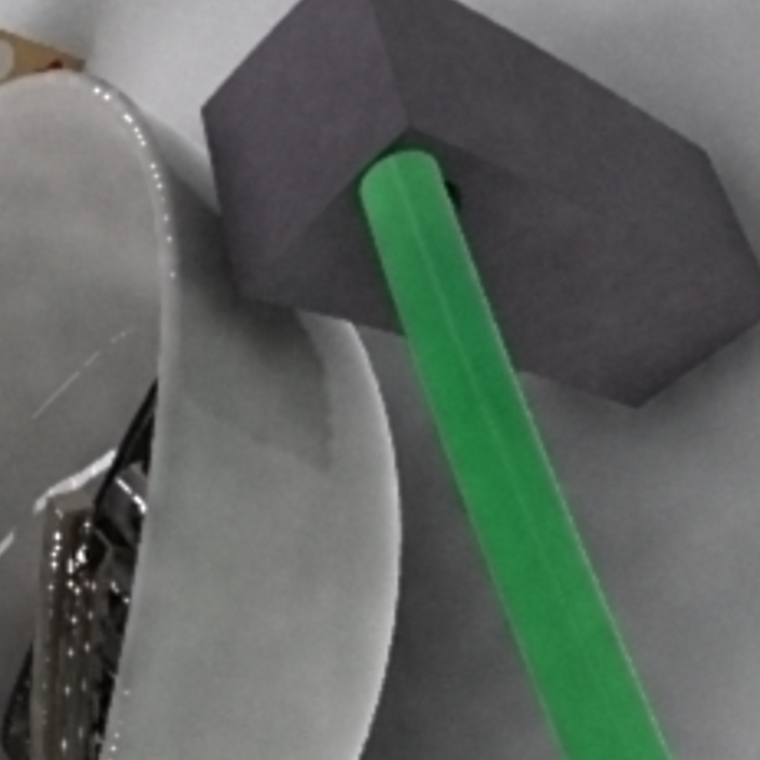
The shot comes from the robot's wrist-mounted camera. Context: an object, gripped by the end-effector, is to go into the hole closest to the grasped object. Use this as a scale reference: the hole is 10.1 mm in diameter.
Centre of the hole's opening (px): [416, 212]
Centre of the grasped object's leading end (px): [398, 179]
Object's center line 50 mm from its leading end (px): [533, 548]
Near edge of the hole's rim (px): [407, 184]
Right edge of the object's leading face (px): [436, 164]
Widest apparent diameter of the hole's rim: 97 px
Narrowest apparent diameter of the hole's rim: 56 px
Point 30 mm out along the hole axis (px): [485, 412]
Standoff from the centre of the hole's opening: 2 mm
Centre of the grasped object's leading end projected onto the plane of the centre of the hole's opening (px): [395, 167]
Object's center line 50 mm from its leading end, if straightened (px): [530, 557]
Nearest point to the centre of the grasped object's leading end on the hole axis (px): [420, 224]
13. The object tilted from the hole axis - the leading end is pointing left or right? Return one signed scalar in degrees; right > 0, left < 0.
-0.6
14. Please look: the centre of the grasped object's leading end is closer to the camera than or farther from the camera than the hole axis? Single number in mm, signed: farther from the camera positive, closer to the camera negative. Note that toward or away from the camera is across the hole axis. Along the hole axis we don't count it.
-9
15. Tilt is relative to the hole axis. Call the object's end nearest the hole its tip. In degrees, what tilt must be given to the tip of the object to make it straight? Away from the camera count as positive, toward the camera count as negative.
-1.6°
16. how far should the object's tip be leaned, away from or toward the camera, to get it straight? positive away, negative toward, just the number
-1.6°
